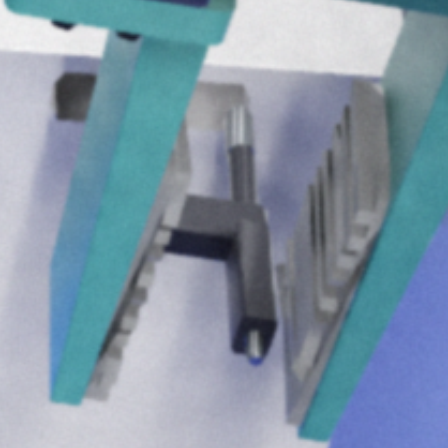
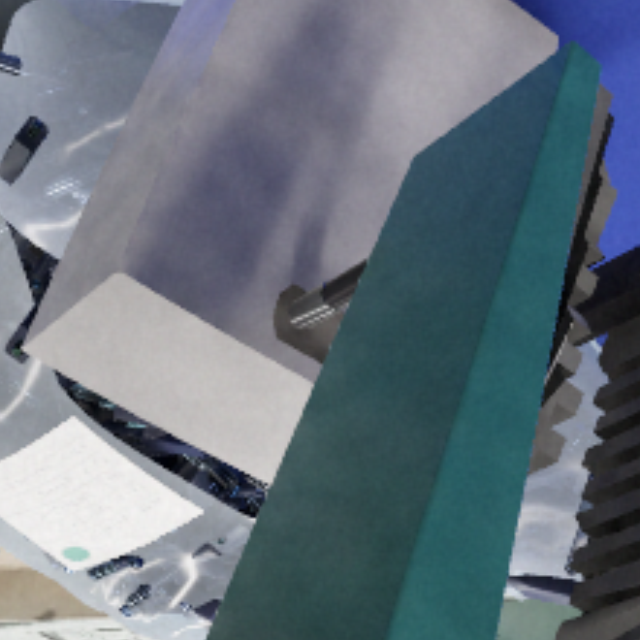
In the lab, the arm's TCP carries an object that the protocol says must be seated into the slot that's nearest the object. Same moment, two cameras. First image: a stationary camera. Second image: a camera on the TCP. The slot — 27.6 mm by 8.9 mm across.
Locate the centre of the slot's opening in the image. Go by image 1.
(150, 102)

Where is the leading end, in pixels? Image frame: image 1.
(172, 100)

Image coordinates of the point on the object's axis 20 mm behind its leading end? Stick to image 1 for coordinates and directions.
(178, 199)

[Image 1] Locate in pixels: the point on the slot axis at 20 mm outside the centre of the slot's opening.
(156, 200)

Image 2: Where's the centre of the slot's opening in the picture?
(359, 353)

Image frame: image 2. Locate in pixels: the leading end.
(351, 357)

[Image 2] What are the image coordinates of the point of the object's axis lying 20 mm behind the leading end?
(445, 307)

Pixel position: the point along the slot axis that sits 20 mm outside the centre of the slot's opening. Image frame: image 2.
(450, 305)

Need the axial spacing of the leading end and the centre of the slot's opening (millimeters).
2.8

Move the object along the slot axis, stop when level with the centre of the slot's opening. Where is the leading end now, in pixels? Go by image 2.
(339, 363)

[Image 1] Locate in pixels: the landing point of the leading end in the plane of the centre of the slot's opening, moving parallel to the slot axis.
(171, 87)

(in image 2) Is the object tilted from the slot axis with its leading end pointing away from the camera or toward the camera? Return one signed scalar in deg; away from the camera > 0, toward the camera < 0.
-0.6

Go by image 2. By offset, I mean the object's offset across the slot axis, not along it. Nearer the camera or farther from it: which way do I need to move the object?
Farther from it.

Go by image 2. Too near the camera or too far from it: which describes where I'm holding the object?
Too near the camera.

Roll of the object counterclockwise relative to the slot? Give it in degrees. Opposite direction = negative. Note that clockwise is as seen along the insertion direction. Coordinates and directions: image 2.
-6.0

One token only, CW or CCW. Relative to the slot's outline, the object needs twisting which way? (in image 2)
CCW
